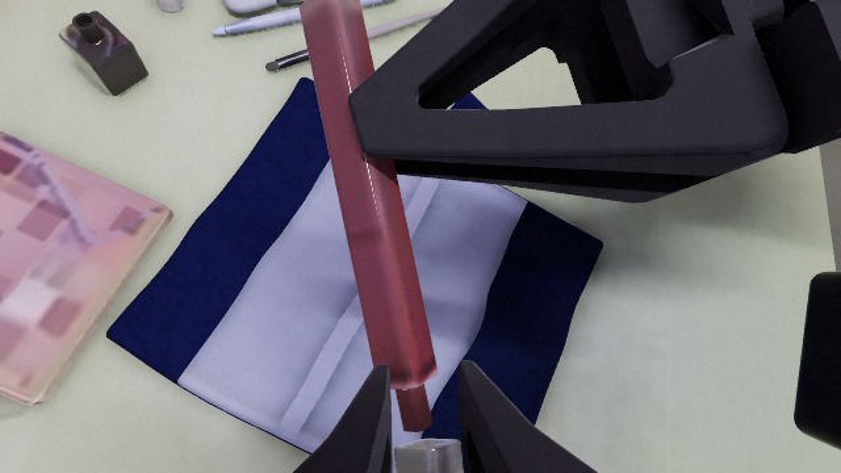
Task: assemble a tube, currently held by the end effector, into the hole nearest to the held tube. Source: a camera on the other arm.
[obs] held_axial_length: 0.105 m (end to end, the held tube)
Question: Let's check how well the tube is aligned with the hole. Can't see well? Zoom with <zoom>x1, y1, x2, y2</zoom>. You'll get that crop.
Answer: <zoom>360, 310, 520, 470</zoom>
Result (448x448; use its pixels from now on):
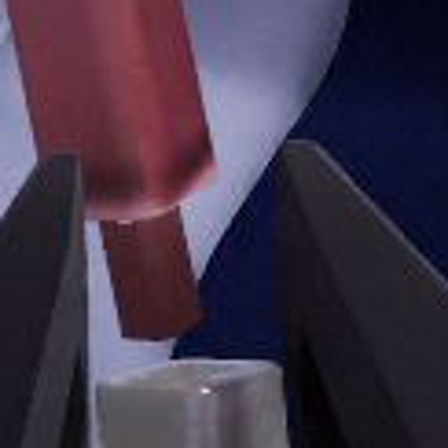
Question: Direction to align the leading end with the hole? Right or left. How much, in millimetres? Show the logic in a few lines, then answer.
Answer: Leading end at (161, 324), hole at (188, 371)
Gap along the axis ≈ 2.8 mm
Pushed straight in, it lands at (164, 359)
Its miss has a component of 23.5 px left
Scale that way ≈ 12.09 px/mm
Offset = 23.5 / 12.09 = 1.9 mm
=> 1.9 mm right
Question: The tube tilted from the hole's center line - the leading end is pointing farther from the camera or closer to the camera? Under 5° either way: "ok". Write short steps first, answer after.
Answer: If it were straight, the tube would be seen about 84° from end-on
It's seen about 70° from end-on
Its rear end leans 84 - 70 = 14° closer to the camera, so its leading end points farther from the camera
=> farther
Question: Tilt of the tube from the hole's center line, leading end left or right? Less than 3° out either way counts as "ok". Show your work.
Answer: Leading end at (161, 324)
20 mm back along its center line: (114, 96)
If it were straight, that would be at (144, 88)
The difference has a component of 29.3 px left
At about 11.35 px/mm, that's 29.3 / 11.35 = 2.6 mm
Its rear end leans asin(2.6 / 20) = 7° that way, so its leading end points right
=> right
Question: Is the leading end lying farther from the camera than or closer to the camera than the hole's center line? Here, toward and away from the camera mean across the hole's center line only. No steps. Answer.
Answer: farther
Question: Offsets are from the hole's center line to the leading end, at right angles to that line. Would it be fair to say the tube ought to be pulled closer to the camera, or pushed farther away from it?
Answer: pulled
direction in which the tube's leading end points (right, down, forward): [0.20, 0.98, -0.02]
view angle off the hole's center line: 82°
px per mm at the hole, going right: 12.5
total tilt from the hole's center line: 16°
